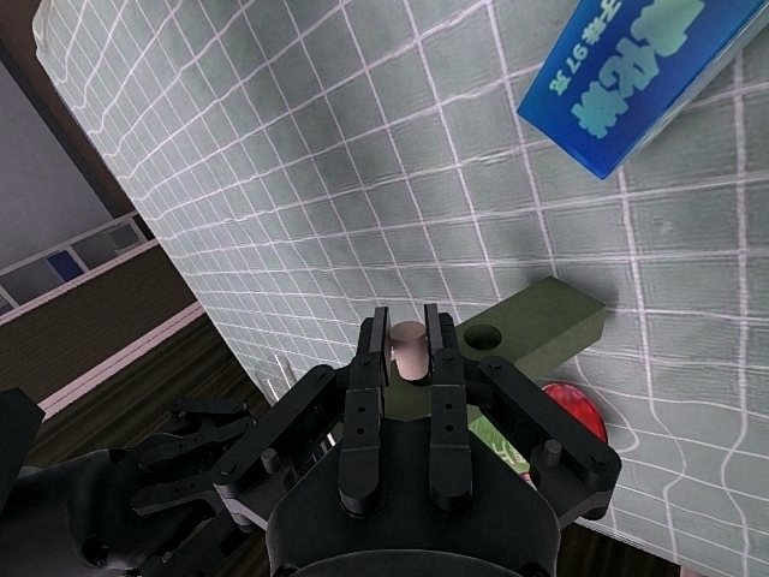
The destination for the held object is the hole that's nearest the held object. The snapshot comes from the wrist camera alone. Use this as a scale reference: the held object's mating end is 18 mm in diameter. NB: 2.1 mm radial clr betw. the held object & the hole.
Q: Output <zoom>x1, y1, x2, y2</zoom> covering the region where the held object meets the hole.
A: <zoom>360, 280, 490, 410</zoom>
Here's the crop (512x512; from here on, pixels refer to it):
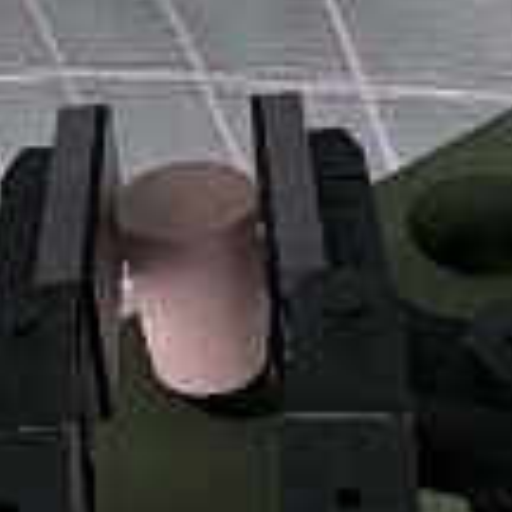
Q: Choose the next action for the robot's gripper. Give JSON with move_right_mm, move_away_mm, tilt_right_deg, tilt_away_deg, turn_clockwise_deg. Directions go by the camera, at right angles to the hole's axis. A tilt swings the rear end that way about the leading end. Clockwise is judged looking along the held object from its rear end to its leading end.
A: {"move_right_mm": 4.7, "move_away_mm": 3.0, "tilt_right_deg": 0, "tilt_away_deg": -10, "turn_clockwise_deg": 0}
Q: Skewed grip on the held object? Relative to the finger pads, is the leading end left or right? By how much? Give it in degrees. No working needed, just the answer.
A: 3.3° right
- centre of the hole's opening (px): (244,358)
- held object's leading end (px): (210,359)
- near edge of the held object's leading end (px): (215,396)
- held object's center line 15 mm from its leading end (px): (196,270)
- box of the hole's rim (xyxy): [166, 300, 323, 420]
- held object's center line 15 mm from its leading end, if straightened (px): (198,283)
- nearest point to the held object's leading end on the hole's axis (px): (241,338)
